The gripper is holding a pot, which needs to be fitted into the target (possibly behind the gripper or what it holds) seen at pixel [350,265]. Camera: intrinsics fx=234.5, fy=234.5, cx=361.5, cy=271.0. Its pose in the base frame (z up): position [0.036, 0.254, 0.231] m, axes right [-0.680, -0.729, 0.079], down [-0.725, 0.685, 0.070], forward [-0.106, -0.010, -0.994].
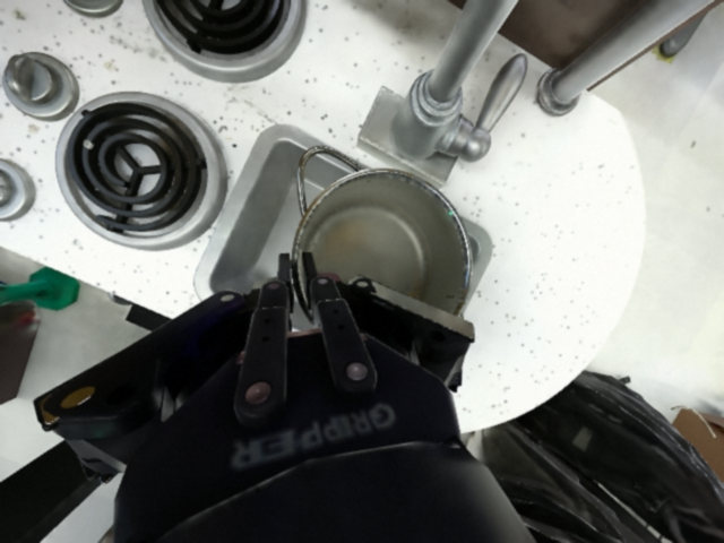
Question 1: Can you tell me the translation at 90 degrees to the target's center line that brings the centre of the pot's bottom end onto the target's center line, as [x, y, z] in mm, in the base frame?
[10.0, 10.0, 0.0]

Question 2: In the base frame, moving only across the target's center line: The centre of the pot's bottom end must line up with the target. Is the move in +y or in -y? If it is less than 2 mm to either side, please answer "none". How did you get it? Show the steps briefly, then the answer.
Move right ≈ -14.1 mm, along [-0.68, -0.73, 0.00]
Move down in the image ≈ -0.5 mm, along [-0.73, 0.68, 0.00]
y: -14.1 × -0.73 + -0.5 × 0.68 = 10.0 mm
=> +y

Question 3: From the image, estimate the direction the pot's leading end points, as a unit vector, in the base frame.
[0.07, 0.19, -0.98]

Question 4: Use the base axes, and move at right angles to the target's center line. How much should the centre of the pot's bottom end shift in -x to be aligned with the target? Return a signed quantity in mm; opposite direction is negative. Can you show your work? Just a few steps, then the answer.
Move right ≈ -14.1 mm, along [-0.68, -0.73, 0.00]
Move down in the image ≈ -0.5 mm, along [-0.73, 0.68, 0.00]
x: -14.1 × -0.68 + -0.5 × -0.73 = 10.0 mm
=> -10.0

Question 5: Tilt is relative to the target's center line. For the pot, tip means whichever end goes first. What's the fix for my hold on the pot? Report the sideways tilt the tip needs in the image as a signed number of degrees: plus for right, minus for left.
11°

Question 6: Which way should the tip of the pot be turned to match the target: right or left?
Right

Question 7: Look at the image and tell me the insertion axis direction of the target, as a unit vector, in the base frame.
[0.00, 0.00, -1.00]

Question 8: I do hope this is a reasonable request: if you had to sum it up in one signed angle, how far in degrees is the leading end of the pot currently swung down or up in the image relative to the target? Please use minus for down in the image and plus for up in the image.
-4°

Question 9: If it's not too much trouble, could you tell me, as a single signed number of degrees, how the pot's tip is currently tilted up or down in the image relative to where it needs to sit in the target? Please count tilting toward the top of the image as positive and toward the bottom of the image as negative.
-4°

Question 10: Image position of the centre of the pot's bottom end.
[366, 266]

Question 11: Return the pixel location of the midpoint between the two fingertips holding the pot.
[296, 267]

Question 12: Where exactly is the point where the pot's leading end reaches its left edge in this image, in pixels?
[308, 266]

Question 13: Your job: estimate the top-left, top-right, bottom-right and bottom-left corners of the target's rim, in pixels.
[277, 134], [484, 243], [415, 381], [205, 289]

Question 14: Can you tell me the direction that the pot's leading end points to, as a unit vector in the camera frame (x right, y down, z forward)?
[-0.26, 0.00, 0.96]

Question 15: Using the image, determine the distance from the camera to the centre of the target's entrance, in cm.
22.9 cm

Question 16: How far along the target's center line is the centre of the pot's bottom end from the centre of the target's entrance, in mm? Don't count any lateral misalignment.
Unclear when looking along the axis: probably 4 to 28 mm. A look from the side would help.

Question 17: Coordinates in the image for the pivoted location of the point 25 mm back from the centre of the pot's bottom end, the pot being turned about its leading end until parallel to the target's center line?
[369, 268]

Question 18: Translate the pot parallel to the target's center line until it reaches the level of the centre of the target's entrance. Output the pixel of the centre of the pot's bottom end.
[364, 265]
